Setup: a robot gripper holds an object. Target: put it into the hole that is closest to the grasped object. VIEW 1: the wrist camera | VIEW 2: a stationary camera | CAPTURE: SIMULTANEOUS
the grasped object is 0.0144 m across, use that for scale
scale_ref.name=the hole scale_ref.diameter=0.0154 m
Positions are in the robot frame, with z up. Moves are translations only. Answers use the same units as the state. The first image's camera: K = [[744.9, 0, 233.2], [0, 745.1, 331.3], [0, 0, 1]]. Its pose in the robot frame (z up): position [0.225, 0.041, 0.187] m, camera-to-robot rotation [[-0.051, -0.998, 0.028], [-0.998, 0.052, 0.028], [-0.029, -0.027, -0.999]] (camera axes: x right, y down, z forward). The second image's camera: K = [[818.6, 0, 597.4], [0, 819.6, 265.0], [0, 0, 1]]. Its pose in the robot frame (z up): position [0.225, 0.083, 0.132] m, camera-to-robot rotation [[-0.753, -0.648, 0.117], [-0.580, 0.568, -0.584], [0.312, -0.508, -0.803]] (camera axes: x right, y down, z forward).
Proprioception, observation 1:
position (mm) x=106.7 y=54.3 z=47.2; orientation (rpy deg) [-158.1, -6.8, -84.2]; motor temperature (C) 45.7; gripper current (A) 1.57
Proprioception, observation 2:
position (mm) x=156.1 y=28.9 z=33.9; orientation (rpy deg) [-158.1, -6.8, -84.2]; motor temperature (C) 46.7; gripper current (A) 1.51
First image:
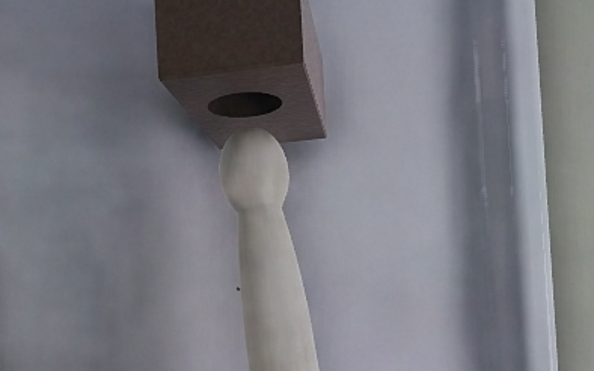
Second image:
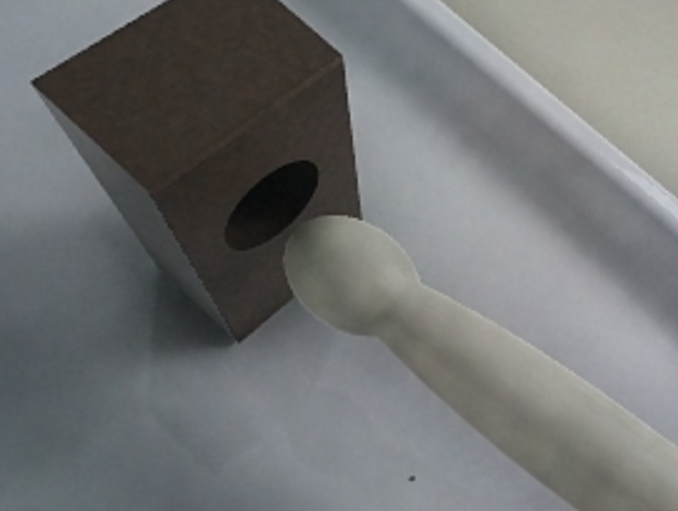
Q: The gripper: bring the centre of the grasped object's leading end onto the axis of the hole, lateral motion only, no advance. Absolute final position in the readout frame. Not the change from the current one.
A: x=156.1 y=29.1 z=36.2
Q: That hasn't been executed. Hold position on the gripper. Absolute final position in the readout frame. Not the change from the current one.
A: x=156.1 y=28.9 z=33.9
